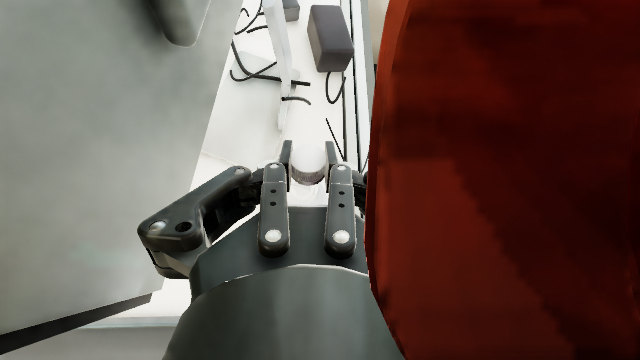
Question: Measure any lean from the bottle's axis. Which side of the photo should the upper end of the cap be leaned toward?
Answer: The right.

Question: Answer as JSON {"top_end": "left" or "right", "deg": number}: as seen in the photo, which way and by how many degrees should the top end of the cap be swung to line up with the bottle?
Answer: {"top_end": "right", "deg": 9}

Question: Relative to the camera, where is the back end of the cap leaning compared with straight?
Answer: Away from the camera

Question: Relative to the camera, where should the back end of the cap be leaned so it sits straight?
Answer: Toward the camera
